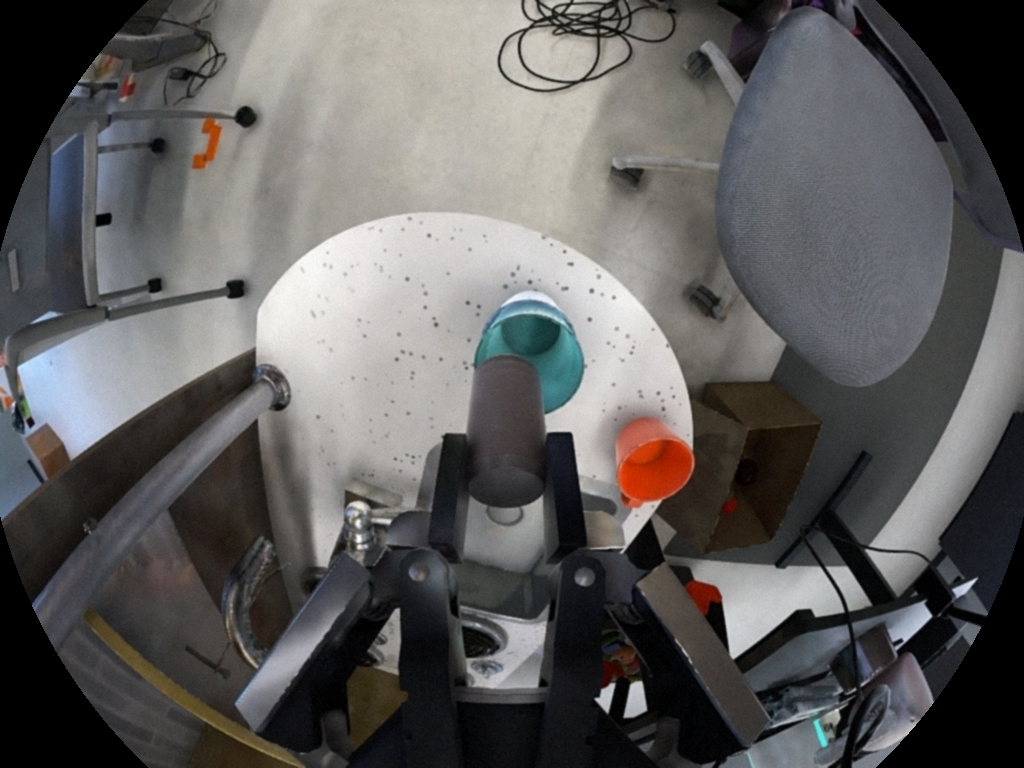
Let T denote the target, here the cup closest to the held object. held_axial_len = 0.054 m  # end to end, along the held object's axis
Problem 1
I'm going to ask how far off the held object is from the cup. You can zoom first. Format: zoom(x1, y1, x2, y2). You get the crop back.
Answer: zoom(360, 270, 670, 580)
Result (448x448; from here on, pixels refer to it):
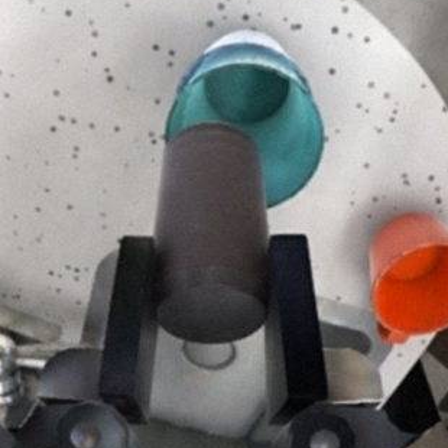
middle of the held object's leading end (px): (211, 154)
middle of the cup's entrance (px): (244, 141)
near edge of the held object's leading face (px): (216, 118)
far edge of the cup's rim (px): (235, 207)
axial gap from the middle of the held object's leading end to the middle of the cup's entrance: 10 mm
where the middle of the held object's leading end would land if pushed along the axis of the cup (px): (213, 141)
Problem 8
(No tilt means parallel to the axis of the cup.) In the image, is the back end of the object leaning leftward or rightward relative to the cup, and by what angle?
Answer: Rightward, 6°
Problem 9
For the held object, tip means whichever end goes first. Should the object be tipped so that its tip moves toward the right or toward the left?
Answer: Its tip should move toward the right.
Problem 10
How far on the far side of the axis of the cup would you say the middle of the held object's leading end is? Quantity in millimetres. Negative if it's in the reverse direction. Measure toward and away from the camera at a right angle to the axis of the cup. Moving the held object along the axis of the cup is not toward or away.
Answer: 1
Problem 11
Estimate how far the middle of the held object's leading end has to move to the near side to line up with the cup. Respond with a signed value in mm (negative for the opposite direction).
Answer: 1
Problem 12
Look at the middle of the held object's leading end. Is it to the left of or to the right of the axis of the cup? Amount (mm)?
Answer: left, 9 mm
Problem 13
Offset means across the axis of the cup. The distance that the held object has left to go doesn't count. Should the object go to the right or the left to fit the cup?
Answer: It should go to the right.
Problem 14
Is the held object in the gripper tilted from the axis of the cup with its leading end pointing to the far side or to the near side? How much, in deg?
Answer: near side, 17 degrees
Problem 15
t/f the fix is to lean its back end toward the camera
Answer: true
